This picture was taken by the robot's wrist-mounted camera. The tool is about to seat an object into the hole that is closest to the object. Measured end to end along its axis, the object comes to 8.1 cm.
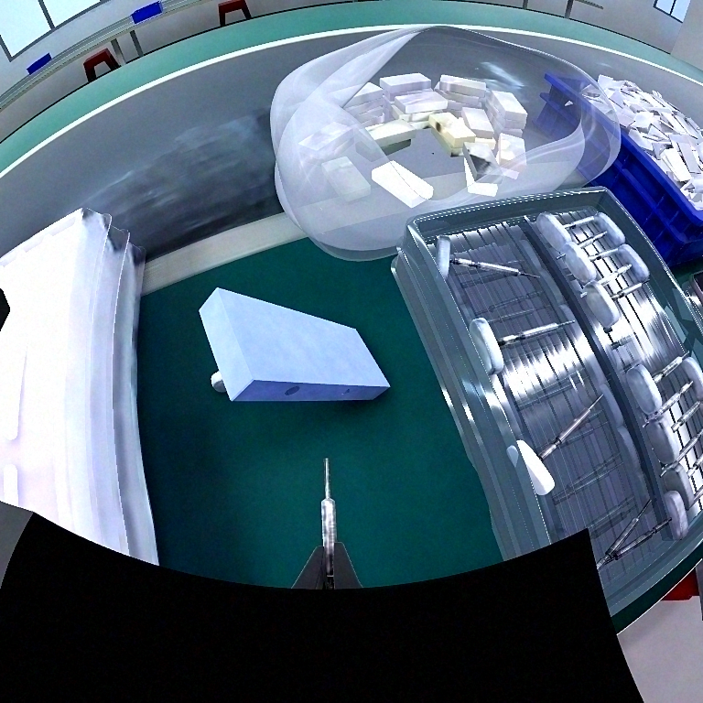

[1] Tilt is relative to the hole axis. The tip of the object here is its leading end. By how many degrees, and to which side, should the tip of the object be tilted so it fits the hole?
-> 24.6° to the left

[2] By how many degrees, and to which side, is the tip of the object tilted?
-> 24.6° to the right
